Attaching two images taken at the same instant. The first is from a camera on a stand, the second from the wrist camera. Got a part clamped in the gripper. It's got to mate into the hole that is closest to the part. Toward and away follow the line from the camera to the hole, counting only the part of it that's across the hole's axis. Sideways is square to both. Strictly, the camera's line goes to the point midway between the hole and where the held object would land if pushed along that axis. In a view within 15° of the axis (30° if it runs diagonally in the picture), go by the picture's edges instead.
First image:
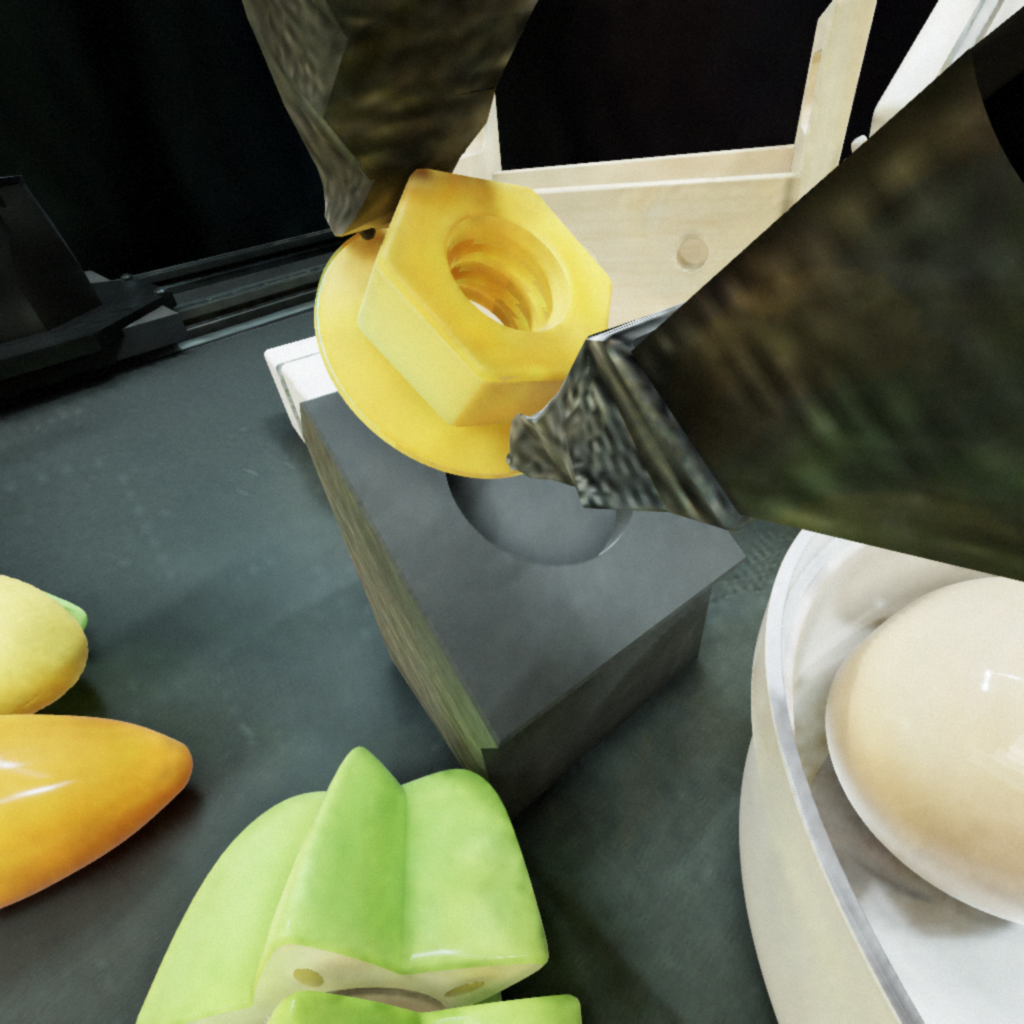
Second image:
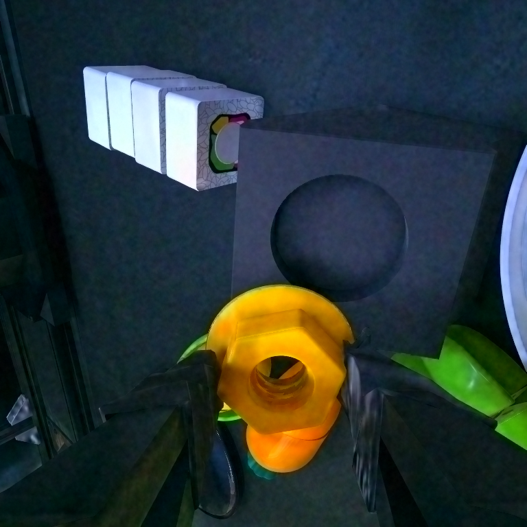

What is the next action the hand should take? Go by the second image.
Swing the part's rear end 8° left and 6° away from the camera, pivoting on its leading end. Shift the part 9.5 mm right and 18.4 mm towards the camera. Then guide it straight in.
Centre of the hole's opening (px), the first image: (544, 468)
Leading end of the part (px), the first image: (466, 345)
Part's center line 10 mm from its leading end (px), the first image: (501, 289)
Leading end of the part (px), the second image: (280, 353)
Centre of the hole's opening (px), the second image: (337, 242)
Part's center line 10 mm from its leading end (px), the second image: (280, 377)
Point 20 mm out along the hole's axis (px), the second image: (335, 273)
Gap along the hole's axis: 28.4 mm
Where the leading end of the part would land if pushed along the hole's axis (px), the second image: (293, 296)
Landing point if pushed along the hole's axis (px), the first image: (429, 460)

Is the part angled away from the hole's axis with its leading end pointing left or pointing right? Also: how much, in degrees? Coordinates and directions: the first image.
Left, 10°

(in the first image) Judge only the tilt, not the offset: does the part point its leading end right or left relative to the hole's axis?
Left
